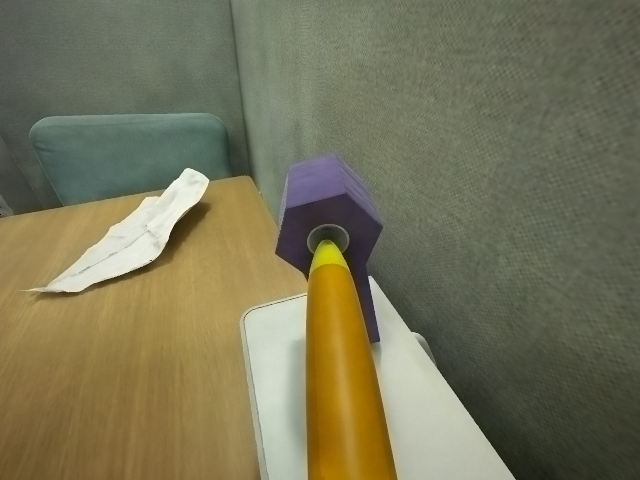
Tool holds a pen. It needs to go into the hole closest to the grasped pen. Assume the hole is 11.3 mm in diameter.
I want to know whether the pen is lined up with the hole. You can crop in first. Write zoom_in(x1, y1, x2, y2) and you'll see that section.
zoom_in(250, 210, 410, 370)
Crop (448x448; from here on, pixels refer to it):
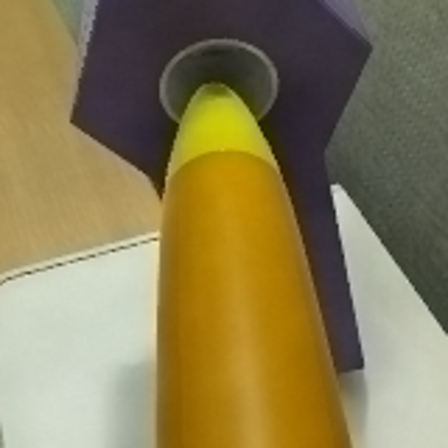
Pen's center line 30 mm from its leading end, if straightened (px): (242, 340)
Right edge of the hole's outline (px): (272, 82)
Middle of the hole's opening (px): (219, 88)
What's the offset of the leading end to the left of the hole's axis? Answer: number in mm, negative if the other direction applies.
1
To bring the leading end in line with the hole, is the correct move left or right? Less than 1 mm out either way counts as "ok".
ok
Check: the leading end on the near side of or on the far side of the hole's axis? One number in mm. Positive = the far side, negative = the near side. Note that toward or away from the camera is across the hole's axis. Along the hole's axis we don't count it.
1
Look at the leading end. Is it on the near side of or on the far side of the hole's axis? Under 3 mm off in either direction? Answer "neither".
neither
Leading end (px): (213, 98)
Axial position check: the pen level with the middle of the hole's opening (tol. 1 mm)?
Yes
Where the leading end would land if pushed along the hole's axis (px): (213, 93)
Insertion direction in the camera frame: [-0.05, -0.59, 0.81]
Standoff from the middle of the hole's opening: 1 mm
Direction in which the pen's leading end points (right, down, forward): [-0.05, -0.53, 0.85]
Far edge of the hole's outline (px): (224, 130)
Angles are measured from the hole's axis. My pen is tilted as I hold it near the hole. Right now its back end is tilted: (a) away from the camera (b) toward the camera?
b
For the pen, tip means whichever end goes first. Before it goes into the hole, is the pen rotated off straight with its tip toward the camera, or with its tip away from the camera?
It's rotated with its tip away from the camera.
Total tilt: 4°
